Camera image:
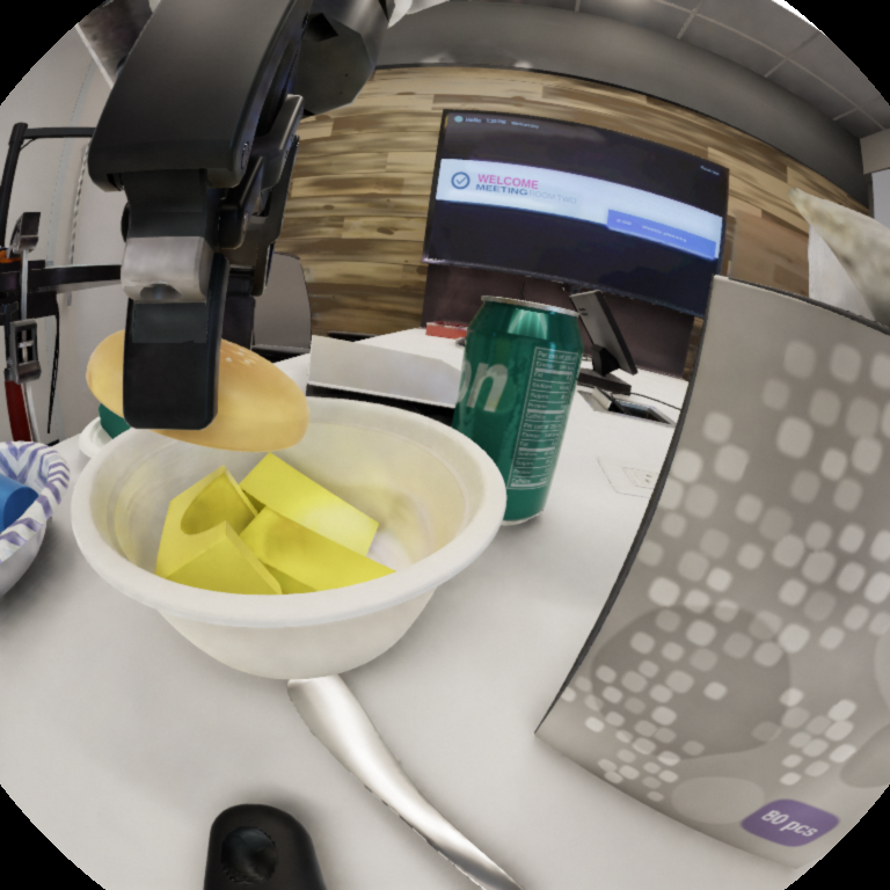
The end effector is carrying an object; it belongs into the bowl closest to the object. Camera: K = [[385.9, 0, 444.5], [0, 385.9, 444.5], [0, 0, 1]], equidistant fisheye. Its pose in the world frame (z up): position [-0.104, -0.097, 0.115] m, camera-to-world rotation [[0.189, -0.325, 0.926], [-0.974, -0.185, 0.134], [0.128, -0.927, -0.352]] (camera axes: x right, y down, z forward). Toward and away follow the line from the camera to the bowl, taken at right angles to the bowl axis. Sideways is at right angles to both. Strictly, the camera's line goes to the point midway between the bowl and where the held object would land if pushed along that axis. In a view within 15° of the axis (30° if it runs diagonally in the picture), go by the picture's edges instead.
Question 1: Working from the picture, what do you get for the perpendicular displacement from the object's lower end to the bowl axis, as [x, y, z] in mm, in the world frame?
[21.1, -21.0, 0.0]
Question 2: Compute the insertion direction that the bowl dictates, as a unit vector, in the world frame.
[0.00, 0.00, -1.00]
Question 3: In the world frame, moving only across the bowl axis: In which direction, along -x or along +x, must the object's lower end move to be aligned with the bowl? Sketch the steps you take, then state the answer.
Move right ≈ 29.7 mm, along [0.65, -0.76, 0.00]
Move farther from the camera ≈ 2.4 mm, along [0.76, 0.65, 0.00]
x: 29.7 × 0.65 + 2.4 × 0.76 = 21.1 mm
Answer: +x
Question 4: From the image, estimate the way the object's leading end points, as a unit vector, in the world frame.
[-0.21, 0.27, -0.94]
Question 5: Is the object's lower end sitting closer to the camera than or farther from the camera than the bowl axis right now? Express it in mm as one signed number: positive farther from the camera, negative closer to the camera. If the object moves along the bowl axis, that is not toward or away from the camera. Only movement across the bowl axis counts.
-2.4
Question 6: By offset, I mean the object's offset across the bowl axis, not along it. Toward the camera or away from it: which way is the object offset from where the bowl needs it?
Toward
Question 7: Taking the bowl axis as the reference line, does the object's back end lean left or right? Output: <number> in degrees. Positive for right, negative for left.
+20
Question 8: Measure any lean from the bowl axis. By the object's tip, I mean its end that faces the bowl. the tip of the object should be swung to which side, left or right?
right
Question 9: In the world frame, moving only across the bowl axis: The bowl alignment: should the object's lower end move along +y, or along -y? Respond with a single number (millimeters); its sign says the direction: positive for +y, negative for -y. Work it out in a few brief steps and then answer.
Move right ≈ 29.7 mm, along [0.65, -0.76, 0.00]
Move farther from the camera ≈ 2.4 mm, along [0.76, 0.65, 0.00]
y: 29.7 × -0.76 + 2.4 × 0.65 = -21.0 mm
Answer: -21.0
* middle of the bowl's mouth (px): [284, 453]
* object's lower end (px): [196, 399]
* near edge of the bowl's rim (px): [335, 588]
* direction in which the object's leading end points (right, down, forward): [-0.42, 0.89, 0.18]
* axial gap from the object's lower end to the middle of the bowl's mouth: 21.9 mm
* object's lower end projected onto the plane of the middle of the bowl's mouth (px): [202, 463]
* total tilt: 20°
